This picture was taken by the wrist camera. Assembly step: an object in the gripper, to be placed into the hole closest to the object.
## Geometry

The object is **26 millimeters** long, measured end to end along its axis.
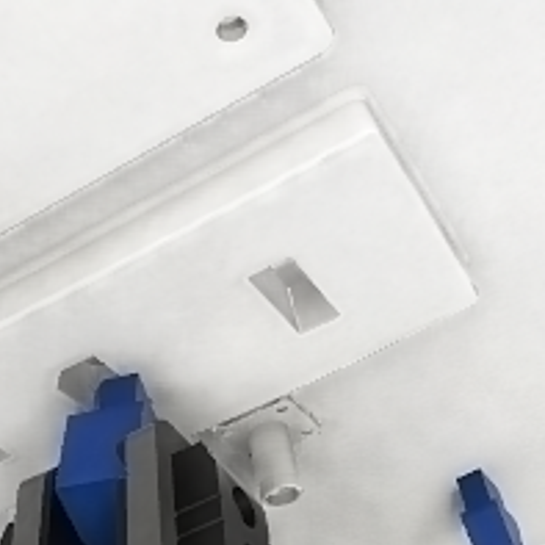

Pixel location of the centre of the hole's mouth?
(100, 392)
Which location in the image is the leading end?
(130, 414)
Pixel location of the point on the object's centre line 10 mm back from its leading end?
(126, 455)
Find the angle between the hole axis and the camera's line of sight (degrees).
56
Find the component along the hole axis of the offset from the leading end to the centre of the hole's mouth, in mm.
5.5
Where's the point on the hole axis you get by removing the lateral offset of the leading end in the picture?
(103, 419)
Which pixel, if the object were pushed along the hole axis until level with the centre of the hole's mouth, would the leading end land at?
(126, 387)
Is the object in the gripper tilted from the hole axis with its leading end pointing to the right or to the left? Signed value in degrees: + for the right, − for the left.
9
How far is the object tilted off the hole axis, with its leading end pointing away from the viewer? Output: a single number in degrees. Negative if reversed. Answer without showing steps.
18
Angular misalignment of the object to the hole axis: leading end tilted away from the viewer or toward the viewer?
away
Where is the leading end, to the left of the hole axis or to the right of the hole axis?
right
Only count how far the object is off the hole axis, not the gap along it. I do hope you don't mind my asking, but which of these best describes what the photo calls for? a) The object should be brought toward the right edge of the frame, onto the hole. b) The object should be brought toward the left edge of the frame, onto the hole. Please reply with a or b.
b
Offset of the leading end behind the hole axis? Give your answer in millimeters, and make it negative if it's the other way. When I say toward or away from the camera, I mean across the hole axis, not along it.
-0.5
